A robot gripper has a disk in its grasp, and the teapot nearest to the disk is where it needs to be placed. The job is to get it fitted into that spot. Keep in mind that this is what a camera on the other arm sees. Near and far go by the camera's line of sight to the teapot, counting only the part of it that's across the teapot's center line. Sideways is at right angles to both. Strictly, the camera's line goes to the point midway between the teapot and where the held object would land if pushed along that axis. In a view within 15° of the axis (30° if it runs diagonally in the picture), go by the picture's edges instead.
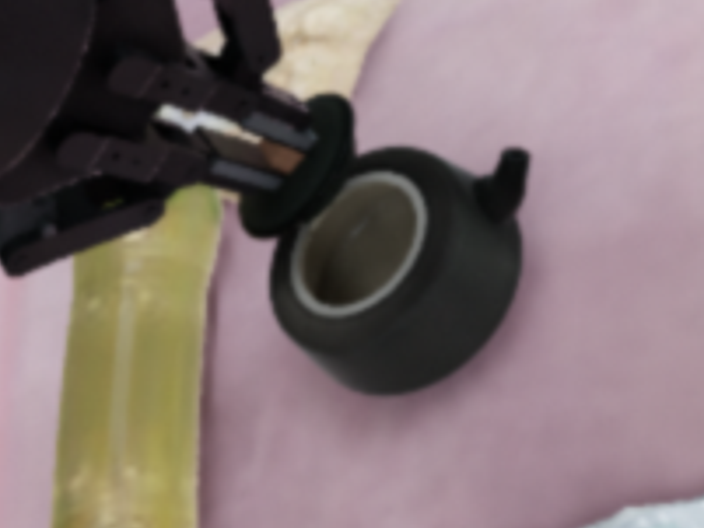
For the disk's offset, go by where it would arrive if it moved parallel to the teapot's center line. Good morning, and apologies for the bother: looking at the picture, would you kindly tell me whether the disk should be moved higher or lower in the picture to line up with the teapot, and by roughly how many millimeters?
Lower, by 11 mm
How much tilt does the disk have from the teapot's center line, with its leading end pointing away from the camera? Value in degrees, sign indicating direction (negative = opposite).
-14
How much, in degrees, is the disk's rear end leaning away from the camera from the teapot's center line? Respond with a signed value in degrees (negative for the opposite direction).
14
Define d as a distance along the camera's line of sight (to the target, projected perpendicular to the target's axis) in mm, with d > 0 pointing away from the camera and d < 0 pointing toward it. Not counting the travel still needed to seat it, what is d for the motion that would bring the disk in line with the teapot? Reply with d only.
-32
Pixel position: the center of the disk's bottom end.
(316, 176)
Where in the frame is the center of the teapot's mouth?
(355, 242)
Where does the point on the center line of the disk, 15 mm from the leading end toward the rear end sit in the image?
(288, 161)
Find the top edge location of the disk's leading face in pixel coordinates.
(349, 128)
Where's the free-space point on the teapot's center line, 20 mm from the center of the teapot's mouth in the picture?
(328, 223)
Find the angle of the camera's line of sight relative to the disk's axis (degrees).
57
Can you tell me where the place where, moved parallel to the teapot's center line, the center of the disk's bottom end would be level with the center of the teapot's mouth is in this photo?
(326, 183)
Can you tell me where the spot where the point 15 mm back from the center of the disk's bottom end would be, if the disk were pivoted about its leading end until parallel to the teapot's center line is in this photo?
(296, 161)
